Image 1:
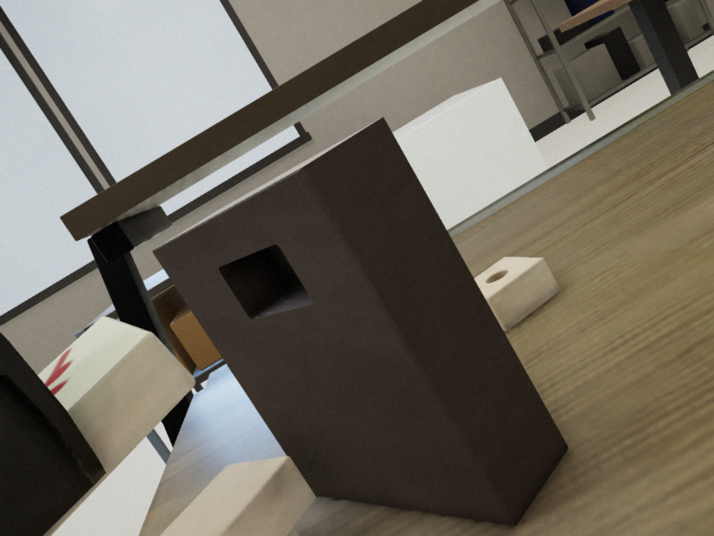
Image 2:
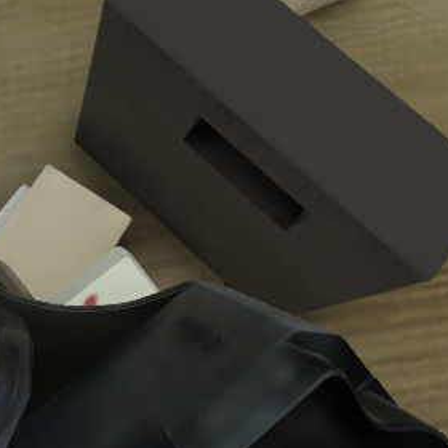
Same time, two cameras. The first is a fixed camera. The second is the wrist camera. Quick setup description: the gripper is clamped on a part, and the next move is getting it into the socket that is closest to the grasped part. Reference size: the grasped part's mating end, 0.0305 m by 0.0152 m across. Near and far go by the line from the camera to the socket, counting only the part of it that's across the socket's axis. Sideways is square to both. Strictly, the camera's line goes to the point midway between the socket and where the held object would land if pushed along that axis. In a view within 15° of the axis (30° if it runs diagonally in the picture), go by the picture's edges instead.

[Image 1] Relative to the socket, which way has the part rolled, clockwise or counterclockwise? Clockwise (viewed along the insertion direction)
clockwise
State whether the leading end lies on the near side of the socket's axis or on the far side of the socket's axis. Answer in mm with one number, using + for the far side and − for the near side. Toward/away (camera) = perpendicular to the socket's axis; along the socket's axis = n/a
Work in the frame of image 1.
-6.6
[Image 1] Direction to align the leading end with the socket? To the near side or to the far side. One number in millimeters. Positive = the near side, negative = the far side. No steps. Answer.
-6.6
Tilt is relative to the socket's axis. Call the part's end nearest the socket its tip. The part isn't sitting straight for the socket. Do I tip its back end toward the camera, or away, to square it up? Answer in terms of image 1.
Toward
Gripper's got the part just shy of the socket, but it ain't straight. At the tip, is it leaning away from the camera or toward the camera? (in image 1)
Toward
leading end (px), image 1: [150, 344]
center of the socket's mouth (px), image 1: [262, 284]
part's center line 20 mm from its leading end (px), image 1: [78, 415]
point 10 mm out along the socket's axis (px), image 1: [233, 306]
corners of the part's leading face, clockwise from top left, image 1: [103, 313], [155, 326], [202, 378], [146, 358]
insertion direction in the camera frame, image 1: [0.63, -0.51, 0.59]
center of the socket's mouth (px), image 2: [243, 175]
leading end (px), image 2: [168, 301]
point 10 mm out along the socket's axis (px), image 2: [215, 205]
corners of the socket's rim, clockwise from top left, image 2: [199, 115], [312, 215], [284, 231], [182, 139]
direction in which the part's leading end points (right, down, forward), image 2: [0.77, -0.63, 0.10]
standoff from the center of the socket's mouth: 34.4 mm
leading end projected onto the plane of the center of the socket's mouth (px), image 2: [270, 187]
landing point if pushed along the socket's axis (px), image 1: [263, 263]
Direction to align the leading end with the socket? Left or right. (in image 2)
left
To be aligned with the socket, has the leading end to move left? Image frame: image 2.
yes
